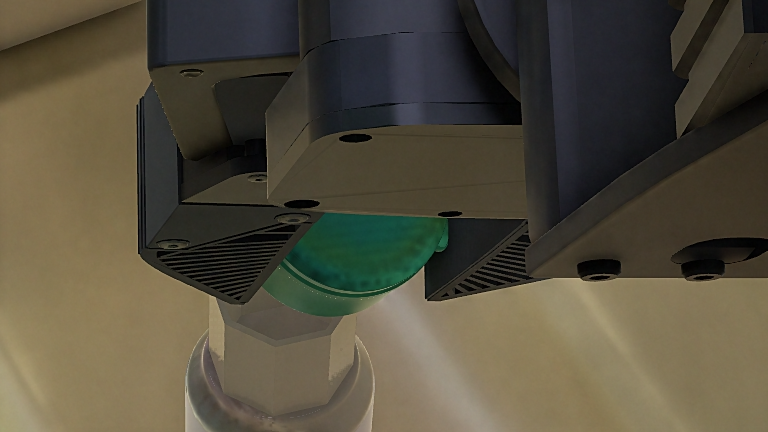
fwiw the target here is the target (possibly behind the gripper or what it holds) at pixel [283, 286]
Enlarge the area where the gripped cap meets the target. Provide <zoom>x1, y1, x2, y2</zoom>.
<zoom>150, 60, 500, 410</zoom>
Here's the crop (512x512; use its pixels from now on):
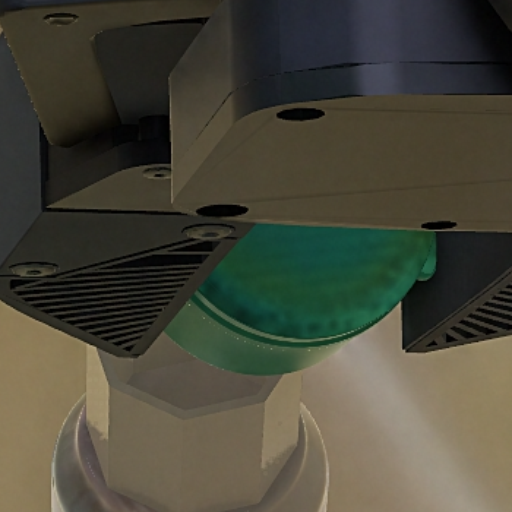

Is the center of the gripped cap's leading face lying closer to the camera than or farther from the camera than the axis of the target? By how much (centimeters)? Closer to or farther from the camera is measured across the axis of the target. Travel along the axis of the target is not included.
farther, 0.21 cm

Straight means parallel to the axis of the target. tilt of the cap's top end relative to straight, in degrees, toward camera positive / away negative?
+24.3°

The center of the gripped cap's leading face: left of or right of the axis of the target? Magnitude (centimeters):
right, 0.72 cm

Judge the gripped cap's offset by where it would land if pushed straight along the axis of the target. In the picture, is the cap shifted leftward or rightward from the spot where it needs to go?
It's shifted rightward.

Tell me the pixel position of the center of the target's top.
x=195, y=331

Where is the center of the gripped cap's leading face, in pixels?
x=256, y=248

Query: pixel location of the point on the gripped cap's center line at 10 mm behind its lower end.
x=273, y=229

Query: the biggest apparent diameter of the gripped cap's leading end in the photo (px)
264 px

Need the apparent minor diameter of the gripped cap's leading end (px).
248 px

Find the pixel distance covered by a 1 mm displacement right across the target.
7.8

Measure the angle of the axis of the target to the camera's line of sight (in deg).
36.9 deg

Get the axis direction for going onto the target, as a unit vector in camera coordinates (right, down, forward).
[-0.05, 0.62, 0.78]

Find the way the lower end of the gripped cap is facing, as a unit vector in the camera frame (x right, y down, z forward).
[-0.23, 0.23, 0.95]

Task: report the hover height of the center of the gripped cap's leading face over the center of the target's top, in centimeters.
1.54 cm

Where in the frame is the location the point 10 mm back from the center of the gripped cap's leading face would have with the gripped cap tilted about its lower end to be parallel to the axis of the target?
x=258, y=198

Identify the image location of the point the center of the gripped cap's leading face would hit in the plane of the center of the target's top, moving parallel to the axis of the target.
x=252, y=321
